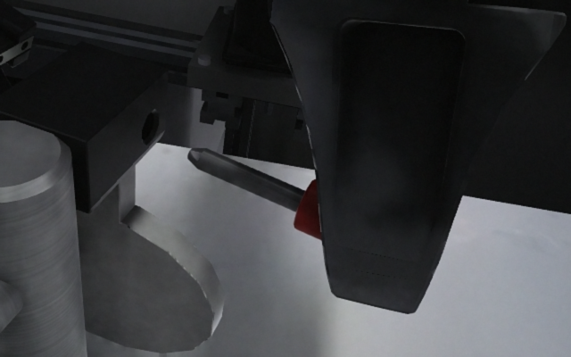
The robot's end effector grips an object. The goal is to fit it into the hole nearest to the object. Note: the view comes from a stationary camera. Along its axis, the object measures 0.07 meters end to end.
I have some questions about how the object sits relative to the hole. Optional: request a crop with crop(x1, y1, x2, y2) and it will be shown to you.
crop(120, 50, 310, 240)
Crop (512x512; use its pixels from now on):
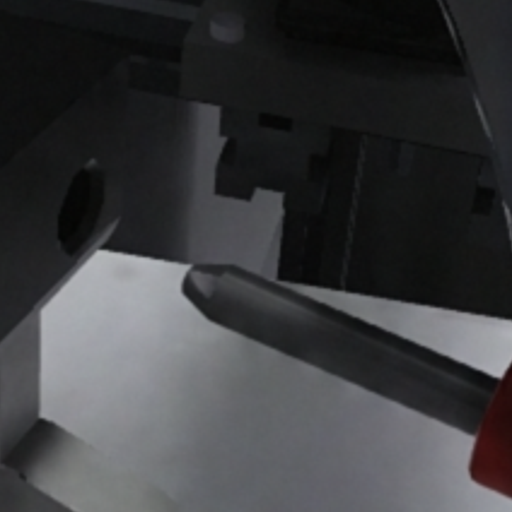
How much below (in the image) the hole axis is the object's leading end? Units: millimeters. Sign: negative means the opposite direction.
3.2
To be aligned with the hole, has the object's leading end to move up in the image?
yes
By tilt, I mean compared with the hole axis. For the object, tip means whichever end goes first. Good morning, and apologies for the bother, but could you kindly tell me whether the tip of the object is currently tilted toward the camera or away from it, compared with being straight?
Away
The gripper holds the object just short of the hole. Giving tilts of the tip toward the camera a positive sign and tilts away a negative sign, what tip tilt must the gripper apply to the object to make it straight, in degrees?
+3°
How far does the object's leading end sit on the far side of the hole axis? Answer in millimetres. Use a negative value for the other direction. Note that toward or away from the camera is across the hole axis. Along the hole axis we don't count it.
9.5
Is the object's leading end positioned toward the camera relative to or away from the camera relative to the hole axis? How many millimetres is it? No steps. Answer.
9.5 mm away
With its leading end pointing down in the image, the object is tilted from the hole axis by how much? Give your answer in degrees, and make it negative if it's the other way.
-4
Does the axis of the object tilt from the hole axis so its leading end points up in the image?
yes
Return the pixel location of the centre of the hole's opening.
(78, 207)
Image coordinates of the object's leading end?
(188, 278)
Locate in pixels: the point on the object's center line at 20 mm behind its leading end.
(366, 355)
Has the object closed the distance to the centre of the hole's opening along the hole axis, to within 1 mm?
no
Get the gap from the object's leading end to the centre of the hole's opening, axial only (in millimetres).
9.5
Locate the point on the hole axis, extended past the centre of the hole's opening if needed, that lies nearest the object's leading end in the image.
(169, 237)
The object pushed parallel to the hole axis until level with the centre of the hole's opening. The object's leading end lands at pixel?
(102, 249)
